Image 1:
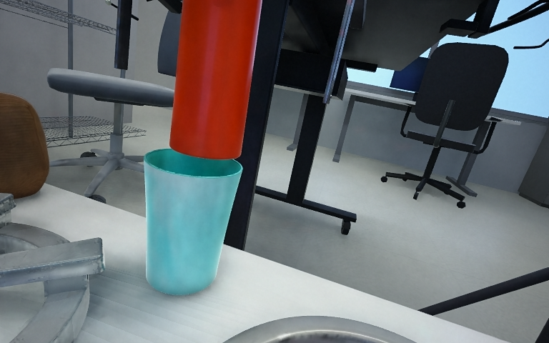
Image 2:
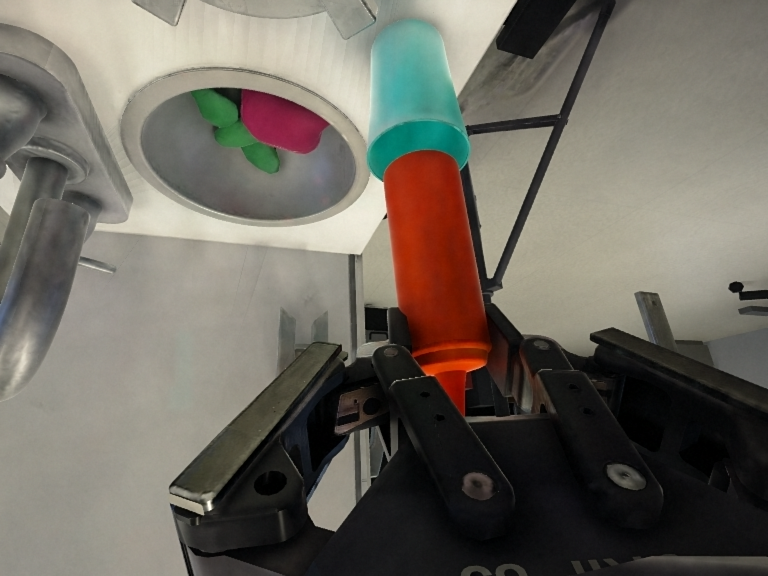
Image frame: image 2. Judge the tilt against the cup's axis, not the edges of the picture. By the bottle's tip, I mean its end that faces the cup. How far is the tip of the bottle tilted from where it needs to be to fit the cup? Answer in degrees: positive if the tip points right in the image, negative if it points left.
-2°

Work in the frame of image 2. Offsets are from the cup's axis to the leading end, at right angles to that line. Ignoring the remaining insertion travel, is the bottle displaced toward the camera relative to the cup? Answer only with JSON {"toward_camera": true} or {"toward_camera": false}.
{"toward_camera": false}
